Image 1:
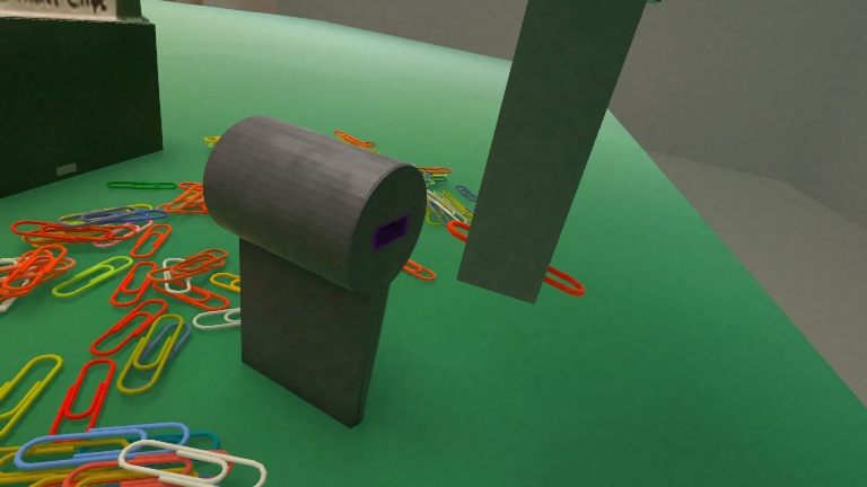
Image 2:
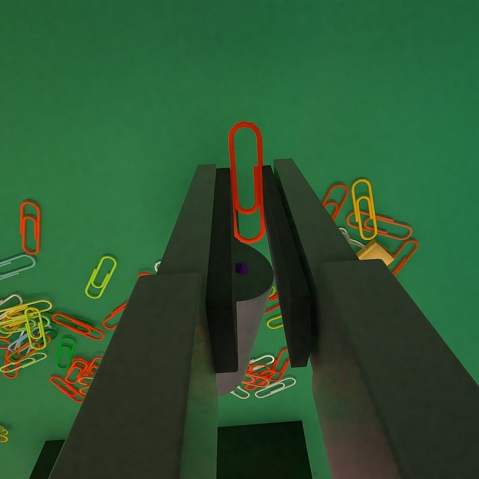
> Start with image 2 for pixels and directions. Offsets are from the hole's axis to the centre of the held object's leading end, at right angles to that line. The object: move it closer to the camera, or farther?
Farther

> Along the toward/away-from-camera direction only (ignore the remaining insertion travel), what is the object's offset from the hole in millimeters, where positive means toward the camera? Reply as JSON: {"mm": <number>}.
{"mm": 8}

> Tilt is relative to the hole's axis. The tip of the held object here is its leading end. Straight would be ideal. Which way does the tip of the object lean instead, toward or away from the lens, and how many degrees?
Toward the lens, 11°

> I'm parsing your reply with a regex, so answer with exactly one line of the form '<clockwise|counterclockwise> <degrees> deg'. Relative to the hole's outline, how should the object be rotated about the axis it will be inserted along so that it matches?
counterclockwise 6 deg

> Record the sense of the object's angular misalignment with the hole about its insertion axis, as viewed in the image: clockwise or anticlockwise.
clockwise

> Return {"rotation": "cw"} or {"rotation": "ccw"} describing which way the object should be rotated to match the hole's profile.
{"rotation": "ccw"}

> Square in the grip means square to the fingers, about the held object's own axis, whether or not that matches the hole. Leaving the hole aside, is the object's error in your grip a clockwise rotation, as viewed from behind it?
Yes

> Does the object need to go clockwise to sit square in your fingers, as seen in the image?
No

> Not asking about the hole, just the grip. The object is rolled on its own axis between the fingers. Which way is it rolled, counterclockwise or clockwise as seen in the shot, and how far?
Clockwise, 7°

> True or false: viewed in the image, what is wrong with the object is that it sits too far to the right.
True

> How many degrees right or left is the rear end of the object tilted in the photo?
16° left.
